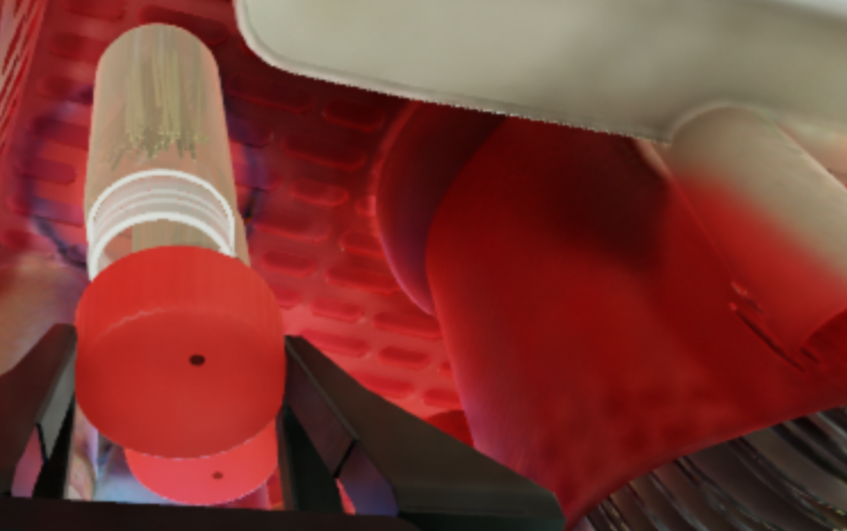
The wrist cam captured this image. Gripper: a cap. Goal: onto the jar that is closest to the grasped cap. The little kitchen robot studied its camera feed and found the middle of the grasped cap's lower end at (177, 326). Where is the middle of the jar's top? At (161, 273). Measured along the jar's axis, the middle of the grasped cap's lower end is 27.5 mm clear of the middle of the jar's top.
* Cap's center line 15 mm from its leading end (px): (179, 381)
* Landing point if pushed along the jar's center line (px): (174, 243)
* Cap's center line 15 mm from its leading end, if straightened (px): (180, 381)
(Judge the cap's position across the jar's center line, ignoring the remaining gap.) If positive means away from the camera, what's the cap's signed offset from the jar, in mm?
-9 mm
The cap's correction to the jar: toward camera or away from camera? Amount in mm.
Away from camera, 9 mm.
